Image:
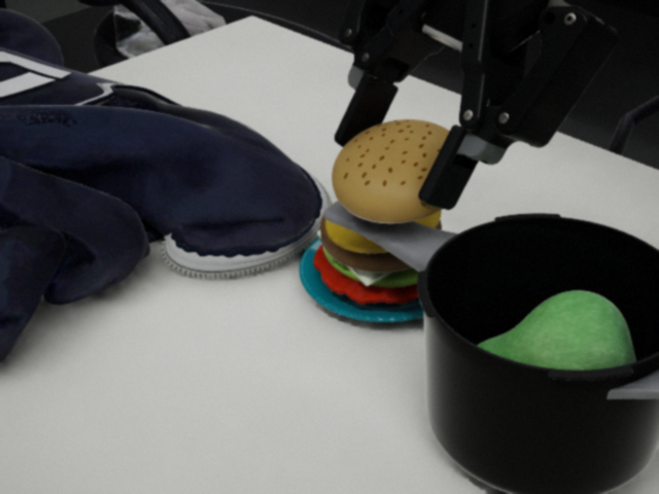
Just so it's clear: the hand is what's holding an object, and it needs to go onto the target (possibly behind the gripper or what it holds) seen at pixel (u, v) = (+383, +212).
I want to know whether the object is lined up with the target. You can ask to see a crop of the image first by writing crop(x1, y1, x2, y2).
crop(180, 20, 580, 420)
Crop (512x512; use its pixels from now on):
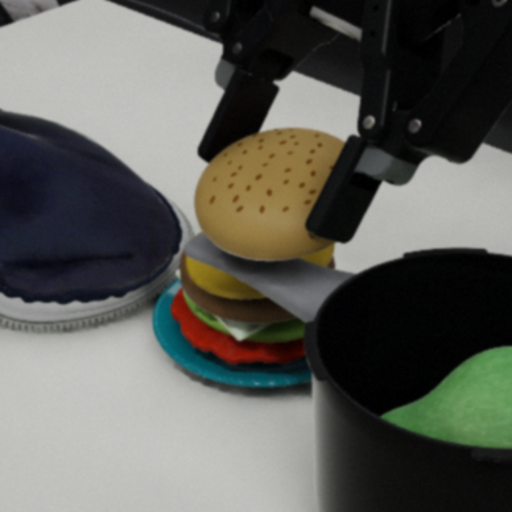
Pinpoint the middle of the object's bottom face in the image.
[283, 203]
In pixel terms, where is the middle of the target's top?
[260, 246]
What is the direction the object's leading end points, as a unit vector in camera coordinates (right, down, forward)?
[0.19, 0.70, 0.68]
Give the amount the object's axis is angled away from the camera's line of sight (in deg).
50 degrees
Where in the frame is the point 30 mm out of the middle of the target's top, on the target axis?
[261, 187]
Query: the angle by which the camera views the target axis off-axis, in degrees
57 degrees
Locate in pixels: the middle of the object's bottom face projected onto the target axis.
[261, 150]
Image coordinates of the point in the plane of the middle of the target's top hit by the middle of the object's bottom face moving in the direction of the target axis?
[281, 303]
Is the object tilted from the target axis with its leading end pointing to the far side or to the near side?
Far side
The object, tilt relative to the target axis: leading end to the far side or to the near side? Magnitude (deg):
Far side, 10 degrees
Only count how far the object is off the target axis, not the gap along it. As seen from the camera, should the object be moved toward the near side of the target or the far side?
far
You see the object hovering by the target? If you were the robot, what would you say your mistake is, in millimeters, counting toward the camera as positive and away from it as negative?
+42.5 mm
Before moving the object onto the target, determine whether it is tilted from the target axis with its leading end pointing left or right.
Right
